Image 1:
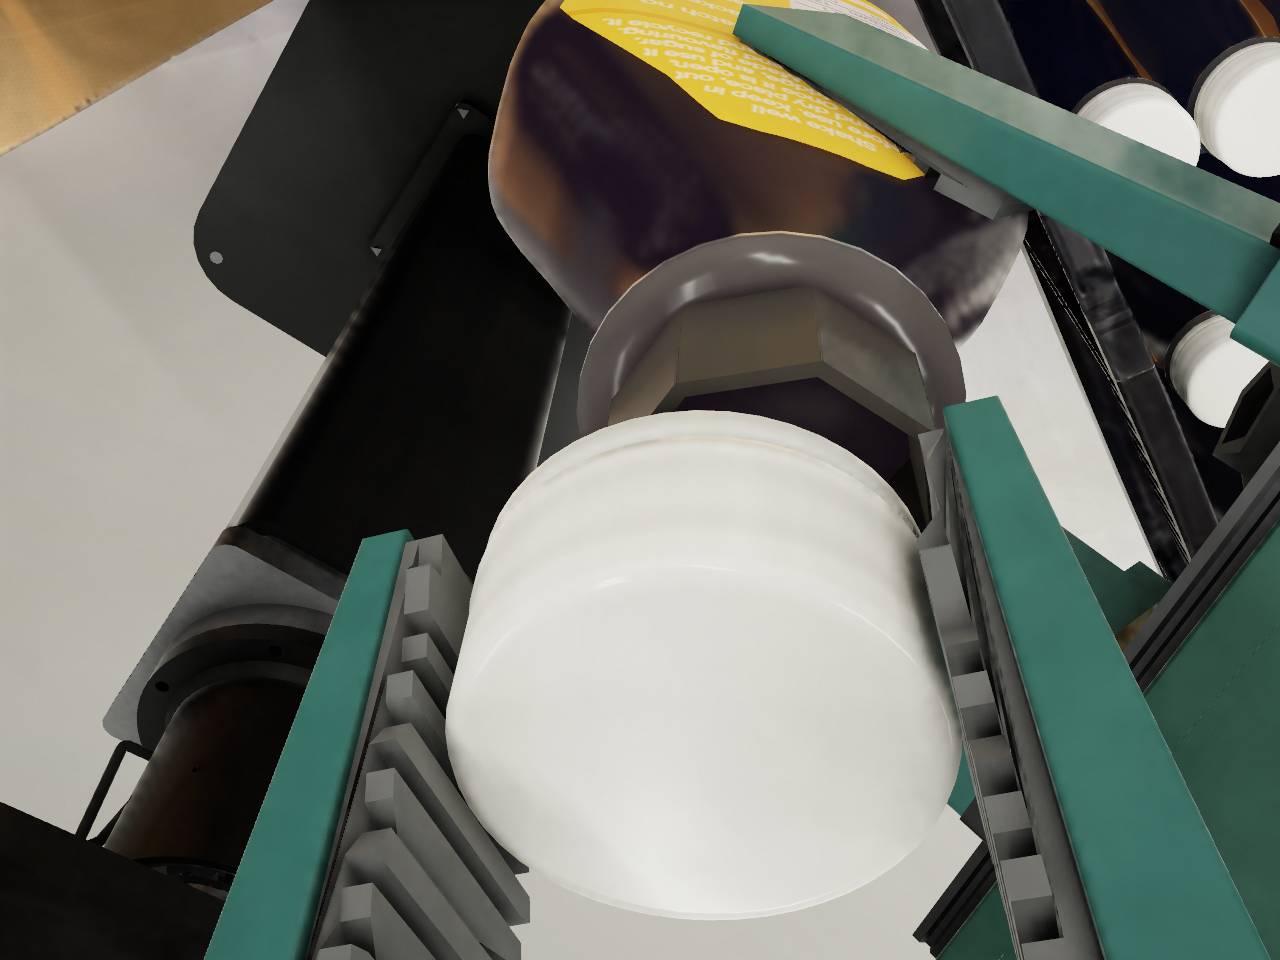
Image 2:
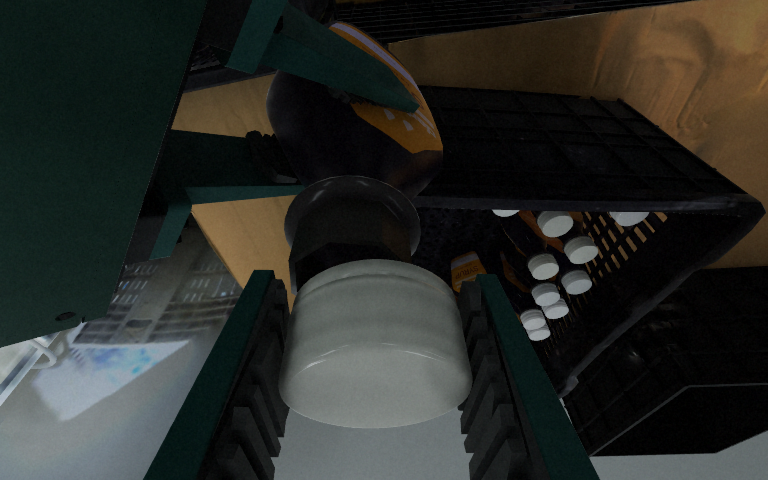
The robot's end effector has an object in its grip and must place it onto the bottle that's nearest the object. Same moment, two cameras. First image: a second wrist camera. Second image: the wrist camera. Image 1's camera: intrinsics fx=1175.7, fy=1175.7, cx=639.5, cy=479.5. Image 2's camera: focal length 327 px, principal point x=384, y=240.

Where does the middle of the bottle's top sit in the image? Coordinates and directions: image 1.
x=772, y=518

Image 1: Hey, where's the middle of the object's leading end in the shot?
x=704, y=596

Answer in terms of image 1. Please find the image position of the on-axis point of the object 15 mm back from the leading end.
x=700, y=730

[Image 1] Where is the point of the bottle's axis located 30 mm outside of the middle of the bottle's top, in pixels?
x=792, y=778

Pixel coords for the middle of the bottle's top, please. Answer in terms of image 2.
x=350, y=282

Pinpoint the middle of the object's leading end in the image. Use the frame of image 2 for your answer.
x=375, y=313

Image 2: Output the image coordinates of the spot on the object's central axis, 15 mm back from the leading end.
x=376, y=377

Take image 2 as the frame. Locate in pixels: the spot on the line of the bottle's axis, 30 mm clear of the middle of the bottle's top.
x=340, y=411

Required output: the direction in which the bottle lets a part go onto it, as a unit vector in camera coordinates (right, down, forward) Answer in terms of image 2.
[-0.01, -0.69, 0.73]

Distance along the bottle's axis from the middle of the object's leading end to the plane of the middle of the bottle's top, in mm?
8.9 mm

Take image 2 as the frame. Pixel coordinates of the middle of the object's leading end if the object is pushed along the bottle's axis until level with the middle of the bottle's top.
x=375, y=283

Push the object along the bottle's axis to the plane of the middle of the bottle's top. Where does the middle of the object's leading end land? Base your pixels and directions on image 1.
x=704, y=533

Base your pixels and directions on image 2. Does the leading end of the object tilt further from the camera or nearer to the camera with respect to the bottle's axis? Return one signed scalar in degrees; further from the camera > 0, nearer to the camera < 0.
1

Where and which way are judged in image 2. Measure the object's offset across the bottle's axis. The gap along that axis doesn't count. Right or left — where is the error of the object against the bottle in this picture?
Right

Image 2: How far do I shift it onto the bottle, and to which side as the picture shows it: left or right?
6.2 mm to the left

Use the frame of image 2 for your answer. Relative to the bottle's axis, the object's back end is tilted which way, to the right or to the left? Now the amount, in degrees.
Right, 1°

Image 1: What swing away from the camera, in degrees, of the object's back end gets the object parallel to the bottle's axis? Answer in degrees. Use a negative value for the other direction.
-1
